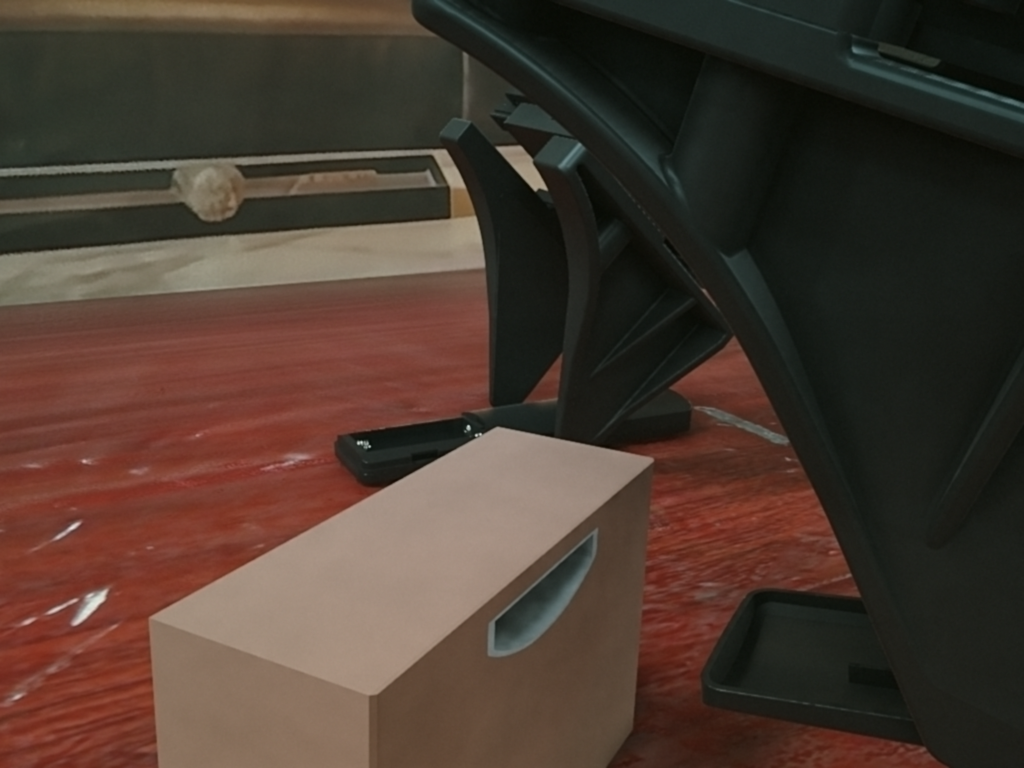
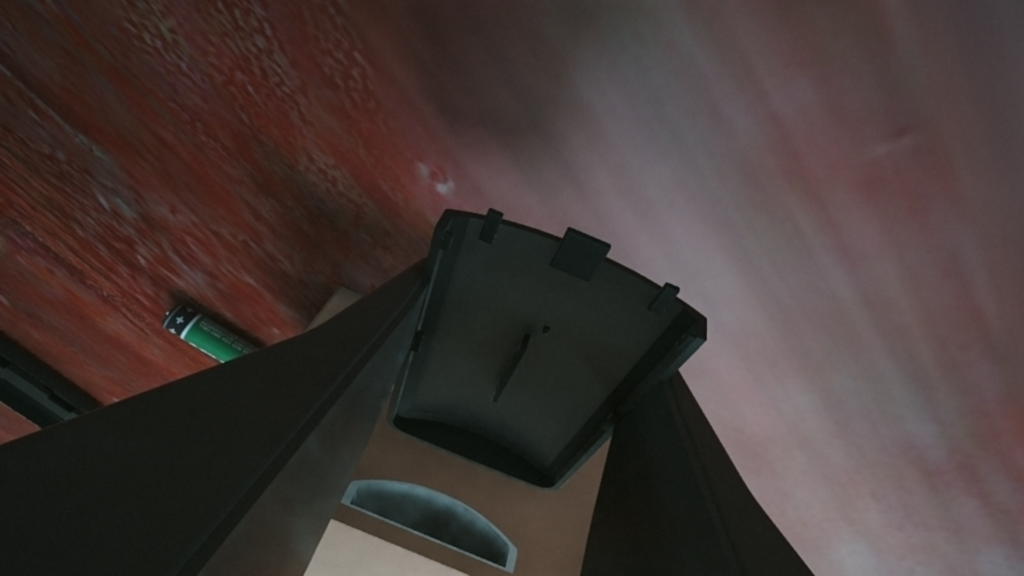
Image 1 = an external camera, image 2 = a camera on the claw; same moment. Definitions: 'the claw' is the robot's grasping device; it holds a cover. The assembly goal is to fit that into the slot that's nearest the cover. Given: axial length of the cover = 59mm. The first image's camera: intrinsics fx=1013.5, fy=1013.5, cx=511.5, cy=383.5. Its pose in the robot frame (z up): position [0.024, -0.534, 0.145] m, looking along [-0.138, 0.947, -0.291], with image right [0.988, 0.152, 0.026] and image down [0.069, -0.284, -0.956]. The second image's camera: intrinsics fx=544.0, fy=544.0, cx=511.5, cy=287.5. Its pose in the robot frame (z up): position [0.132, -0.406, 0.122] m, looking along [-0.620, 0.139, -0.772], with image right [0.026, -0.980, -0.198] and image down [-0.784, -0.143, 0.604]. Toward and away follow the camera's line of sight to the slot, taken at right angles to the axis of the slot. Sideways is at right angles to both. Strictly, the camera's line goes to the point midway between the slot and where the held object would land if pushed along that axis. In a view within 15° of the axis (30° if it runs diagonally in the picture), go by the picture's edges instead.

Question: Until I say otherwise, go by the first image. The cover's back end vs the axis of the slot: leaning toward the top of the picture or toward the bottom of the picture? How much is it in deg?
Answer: Up, 7°

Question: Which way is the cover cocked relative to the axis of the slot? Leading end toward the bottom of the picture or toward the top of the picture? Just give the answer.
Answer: Down

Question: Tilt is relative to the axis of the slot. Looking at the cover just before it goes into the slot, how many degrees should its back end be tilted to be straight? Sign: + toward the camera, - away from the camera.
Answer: -2°

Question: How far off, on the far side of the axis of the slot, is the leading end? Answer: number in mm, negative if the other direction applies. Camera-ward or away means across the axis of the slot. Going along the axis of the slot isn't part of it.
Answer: 0
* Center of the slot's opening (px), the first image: [547, 600]
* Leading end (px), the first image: [723, 651]
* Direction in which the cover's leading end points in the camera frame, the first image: [-0.90, -0.03, 0.44]
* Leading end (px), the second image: [474, 445]
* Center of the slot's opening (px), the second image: [435, 515]
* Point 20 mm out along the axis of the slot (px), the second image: [459, 475]
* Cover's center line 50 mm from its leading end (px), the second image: [560, 293]
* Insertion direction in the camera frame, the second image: [-0.34, 0.70, 0.63]
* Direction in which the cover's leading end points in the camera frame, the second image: [-0.29, 0.63, 0.73]
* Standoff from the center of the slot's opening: 31 mm
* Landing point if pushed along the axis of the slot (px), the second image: [435, 512]
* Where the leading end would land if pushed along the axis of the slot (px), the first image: [548, 602]
